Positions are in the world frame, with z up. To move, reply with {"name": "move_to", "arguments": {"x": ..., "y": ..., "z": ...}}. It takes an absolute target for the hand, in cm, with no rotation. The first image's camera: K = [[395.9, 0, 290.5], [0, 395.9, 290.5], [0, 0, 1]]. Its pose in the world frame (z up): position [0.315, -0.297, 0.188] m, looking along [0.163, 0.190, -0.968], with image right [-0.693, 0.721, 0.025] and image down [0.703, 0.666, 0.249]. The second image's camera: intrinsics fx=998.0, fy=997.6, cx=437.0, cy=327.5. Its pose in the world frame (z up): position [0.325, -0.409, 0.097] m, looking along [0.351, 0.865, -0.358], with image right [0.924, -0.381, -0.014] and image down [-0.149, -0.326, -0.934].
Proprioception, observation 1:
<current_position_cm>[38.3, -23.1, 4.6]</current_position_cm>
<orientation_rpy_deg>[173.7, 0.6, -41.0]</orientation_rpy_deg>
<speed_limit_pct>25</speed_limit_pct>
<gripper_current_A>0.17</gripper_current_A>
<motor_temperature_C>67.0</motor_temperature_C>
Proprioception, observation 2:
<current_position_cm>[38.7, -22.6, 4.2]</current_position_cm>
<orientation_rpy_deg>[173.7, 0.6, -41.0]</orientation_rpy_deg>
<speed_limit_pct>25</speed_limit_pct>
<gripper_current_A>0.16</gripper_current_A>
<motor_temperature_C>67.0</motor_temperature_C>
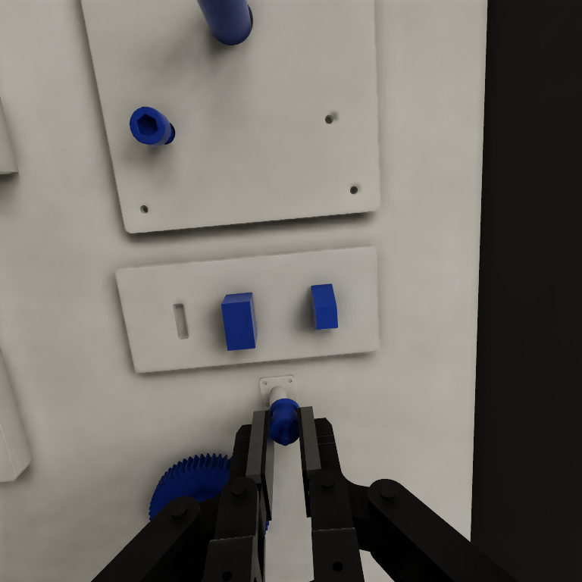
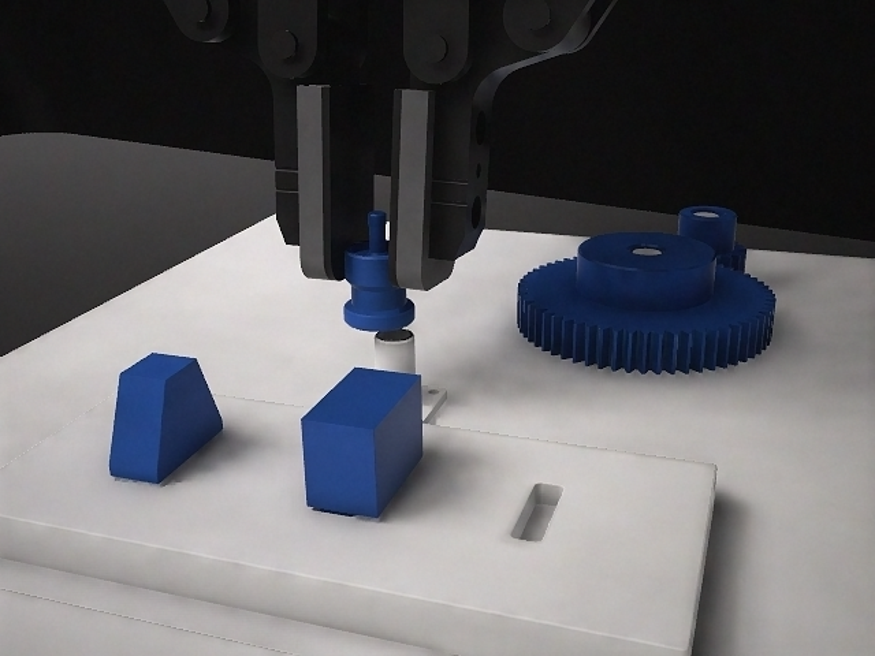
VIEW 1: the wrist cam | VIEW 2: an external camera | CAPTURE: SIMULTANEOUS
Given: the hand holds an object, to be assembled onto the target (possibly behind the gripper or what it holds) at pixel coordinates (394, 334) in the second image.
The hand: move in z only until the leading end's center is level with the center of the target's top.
{"name": "move_to", "arguments": {"x": 38.7, "y": -22.6, "z": 3.9}}
